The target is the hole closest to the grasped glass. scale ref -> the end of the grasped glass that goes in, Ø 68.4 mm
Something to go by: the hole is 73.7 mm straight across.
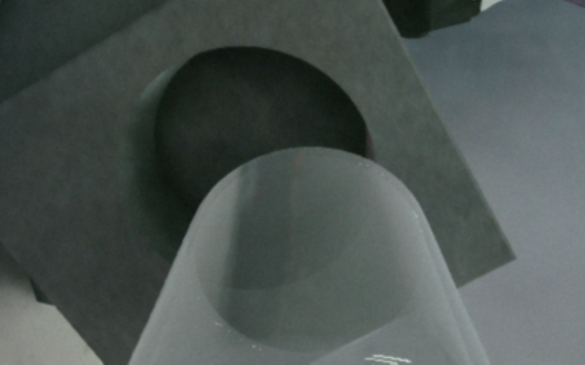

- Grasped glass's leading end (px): (310, 260)
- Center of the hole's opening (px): (248, 176)
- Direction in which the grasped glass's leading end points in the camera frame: [-0.05, -0.35, 0.94]
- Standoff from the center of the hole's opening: 10.6 mm
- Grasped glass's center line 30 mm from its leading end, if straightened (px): (308, 325)
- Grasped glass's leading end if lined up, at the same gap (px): (242, 189)
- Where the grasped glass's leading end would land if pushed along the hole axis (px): (311, 242)
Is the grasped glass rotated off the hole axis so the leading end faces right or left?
Left
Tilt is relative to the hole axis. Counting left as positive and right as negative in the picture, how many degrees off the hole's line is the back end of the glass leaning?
-1.7°
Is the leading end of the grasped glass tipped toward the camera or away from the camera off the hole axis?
Toward
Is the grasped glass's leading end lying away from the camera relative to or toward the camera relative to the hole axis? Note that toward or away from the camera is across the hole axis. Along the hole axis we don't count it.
Away
